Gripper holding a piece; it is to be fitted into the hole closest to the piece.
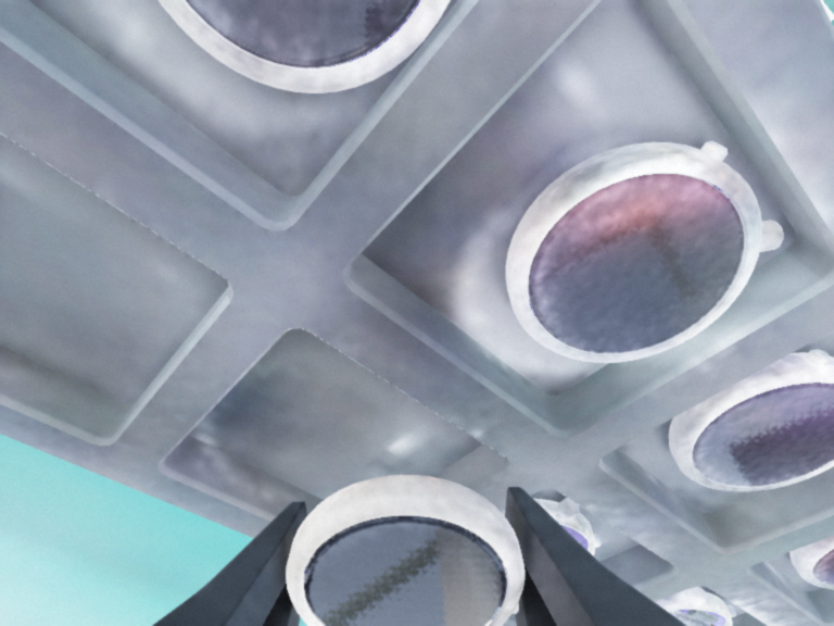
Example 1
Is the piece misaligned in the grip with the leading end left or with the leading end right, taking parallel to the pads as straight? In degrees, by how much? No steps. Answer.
Left, 0.1°

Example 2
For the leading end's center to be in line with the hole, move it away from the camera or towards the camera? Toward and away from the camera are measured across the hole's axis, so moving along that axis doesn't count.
Away

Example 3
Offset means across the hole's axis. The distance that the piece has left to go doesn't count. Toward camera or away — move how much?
4.6 mm away from the camera.

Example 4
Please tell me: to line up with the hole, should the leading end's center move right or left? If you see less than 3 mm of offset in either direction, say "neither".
Left

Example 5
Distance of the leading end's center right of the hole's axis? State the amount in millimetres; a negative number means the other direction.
17.4

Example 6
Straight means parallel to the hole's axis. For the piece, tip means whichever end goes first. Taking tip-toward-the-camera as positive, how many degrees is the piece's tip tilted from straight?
-12.2 degrees
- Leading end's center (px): (406, 554)
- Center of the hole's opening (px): (335, 468)
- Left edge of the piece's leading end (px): (295, 546)
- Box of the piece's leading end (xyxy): [296, 469, 515, 625]
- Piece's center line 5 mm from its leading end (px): (405, 577)
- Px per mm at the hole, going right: 4.1
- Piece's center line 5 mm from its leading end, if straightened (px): (405, 580)
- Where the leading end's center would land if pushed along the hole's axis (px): (408, 462)
